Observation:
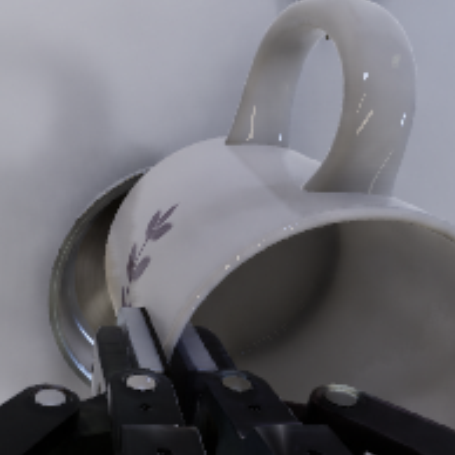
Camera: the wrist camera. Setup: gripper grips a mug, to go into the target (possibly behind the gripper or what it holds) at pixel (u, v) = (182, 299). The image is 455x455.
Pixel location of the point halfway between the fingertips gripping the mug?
(144, 341)
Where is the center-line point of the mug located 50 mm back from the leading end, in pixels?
(266, 309)
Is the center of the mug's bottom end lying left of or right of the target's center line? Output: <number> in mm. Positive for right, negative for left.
11.6
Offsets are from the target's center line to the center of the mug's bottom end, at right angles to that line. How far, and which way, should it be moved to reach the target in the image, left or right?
11.6 mm left
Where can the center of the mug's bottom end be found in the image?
(219, 256)
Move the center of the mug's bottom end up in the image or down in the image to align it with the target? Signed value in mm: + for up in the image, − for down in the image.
-16.3
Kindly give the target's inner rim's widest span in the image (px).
260 px
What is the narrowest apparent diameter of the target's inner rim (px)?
229 px
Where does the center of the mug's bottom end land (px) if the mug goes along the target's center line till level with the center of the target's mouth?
(219, 256)
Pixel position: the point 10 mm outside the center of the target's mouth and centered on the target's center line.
(188, 309)
